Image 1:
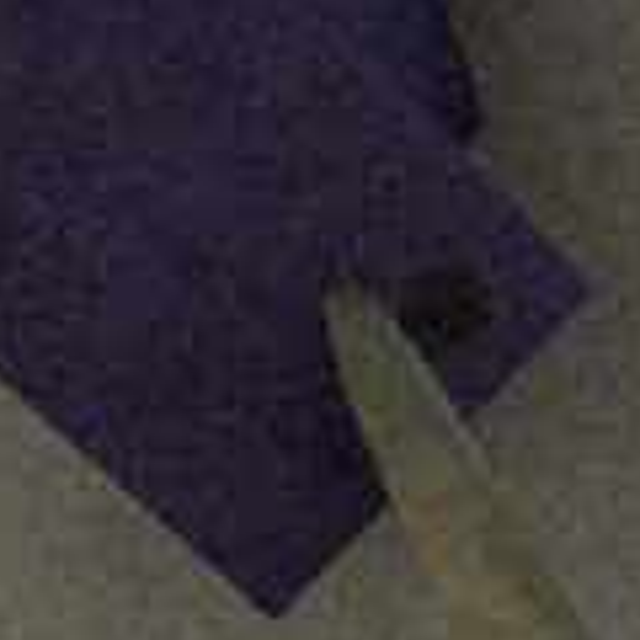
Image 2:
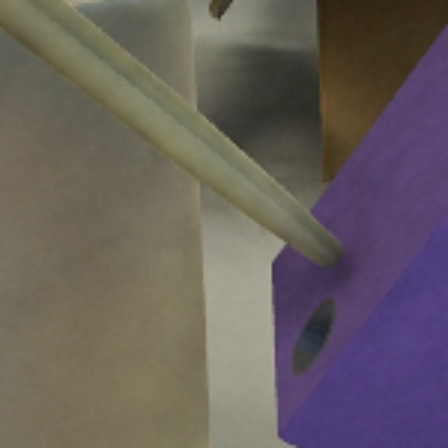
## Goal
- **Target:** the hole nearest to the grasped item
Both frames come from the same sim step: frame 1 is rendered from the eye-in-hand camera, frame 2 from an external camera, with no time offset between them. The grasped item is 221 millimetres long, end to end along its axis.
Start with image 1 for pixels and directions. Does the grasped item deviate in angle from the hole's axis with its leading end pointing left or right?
Right

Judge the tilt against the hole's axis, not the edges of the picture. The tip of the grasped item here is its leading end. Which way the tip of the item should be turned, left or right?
It should be turned to the left.

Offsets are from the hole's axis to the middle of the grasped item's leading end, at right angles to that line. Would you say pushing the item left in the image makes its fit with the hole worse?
Yes

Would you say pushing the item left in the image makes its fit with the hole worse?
Yes

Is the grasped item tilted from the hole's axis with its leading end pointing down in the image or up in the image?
Down

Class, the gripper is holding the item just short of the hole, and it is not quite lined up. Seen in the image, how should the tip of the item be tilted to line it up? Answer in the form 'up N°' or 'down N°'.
up 5°

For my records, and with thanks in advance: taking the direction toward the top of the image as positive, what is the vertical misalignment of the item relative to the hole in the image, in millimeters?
+1.9 mm

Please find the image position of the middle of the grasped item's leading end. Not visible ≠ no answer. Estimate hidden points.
(345, 300)

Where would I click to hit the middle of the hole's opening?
(446, 312)

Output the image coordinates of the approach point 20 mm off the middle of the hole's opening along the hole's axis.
(588, 454)

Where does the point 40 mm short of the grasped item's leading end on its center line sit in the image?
(481, 562)

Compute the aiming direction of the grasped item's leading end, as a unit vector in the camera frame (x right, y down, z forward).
[-0.17, -0.45, 0.88]

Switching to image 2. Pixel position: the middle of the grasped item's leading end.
(336, 258)

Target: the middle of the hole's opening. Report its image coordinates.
(313, 337)

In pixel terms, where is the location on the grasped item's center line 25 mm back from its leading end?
(88, 58)

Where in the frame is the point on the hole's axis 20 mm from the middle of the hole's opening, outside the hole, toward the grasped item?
(85, 226)

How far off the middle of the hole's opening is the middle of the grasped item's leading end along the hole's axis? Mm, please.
1.2 mm

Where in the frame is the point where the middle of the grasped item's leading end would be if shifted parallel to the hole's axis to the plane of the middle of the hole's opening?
(349, 265)

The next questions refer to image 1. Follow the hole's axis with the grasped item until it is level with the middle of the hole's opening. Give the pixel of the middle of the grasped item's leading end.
(338, 292)

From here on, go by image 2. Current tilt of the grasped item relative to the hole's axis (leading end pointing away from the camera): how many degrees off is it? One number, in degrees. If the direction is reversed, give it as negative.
1

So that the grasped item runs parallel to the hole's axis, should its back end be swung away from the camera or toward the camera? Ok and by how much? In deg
Away, 1°
